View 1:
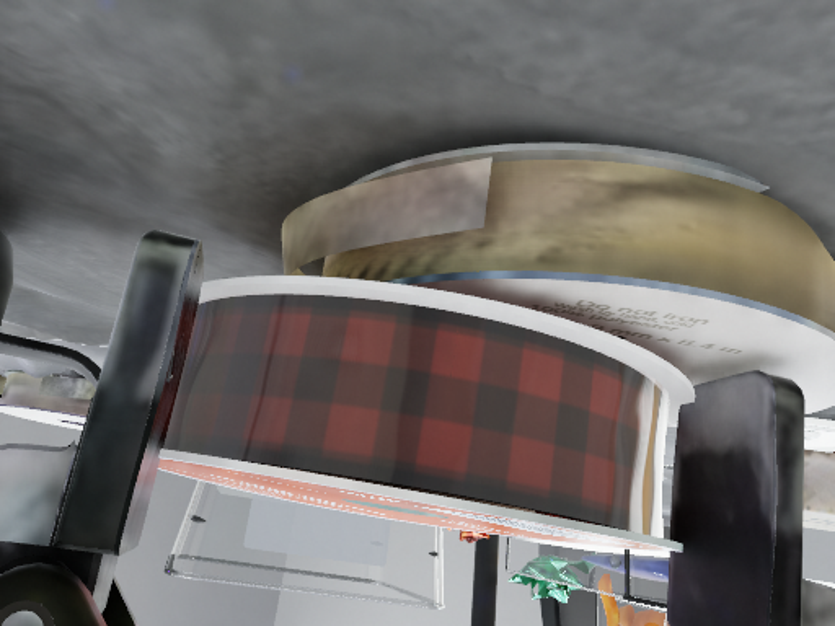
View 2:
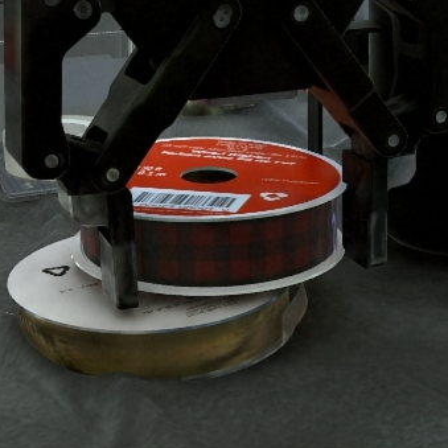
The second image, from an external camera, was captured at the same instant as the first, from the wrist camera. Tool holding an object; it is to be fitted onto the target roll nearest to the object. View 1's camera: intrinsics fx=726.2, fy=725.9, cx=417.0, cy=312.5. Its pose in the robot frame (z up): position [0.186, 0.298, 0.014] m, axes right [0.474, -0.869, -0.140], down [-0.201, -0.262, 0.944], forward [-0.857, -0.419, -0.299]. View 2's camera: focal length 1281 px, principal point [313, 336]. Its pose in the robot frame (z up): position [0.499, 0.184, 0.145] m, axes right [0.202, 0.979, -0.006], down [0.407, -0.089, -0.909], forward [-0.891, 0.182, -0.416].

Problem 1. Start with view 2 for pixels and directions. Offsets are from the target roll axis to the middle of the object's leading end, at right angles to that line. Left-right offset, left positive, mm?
-7.3 mm
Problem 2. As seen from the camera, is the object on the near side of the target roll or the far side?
far
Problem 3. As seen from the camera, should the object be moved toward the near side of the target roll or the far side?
near
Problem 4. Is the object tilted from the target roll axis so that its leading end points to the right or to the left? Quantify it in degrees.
left, 1°
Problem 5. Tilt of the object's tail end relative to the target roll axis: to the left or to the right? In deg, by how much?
right, 1°
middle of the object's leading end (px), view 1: [419, 373]
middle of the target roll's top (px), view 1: [482, 366]
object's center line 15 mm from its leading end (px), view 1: [407, 450]
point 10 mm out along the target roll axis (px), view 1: [476, 418]
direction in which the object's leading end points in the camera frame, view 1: [0.16, -0.94, 0.30]
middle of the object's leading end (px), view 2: [209, 244]
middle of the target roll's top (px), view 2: [190, 260]
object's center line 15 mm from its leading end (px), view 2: [208, 204]
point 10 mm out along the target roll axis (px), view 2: [188, 233]
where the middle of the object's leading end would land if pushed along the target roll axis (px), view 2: [210, 249]
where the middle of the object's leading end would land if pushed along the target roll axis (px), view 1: [421, 362]
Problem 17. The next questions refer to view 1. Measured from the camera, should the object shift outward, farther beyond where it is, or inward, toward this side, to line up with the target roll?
Inward
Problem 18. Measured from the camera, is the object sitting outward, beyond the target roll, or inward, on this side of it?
Outward
